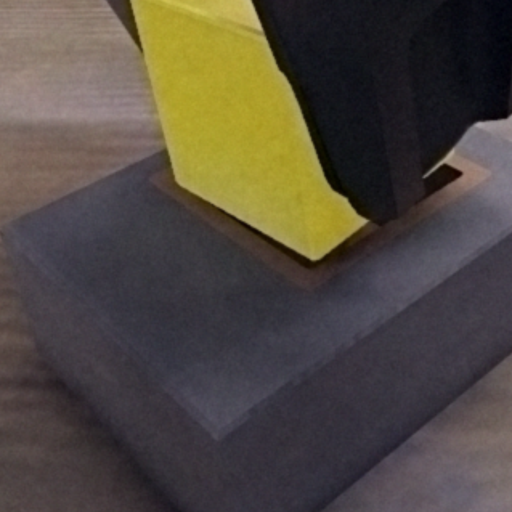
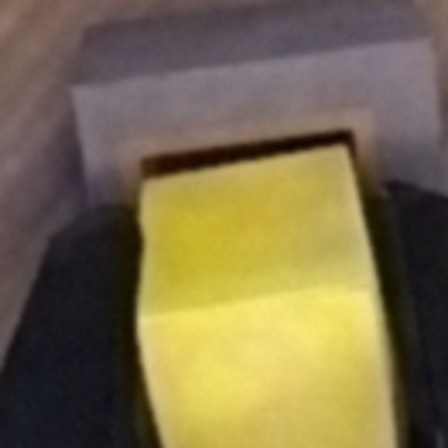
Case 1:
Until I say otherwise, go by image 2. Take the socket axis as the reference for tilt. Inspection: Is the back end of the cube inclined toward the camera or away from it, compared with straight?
The back end is inclined 4° away from the camera.
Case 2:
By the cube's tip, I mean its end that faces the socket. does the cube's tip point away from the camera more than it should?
no
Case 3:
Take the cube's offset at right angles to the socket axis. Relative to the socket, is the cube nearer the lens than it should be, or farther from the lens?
Farther
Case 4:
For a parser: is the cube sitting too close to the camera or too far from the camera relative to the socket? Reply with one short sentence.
It is too far from the camera.
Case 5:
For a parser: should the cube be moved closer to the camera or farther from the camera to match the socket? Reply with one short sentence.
It should be moved closer to the camera.
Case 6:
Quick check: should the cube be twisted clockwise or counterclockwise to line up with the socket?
clockwise
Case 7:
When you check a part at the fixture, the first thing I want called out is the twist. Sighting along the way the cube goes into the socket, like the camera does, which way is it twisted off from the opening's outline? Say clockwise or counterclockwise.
counterclockwise
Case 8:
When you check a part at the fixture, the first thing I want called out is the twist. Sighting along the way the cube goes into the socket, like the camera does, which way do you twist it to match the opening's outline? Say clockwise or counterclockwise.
clockwise
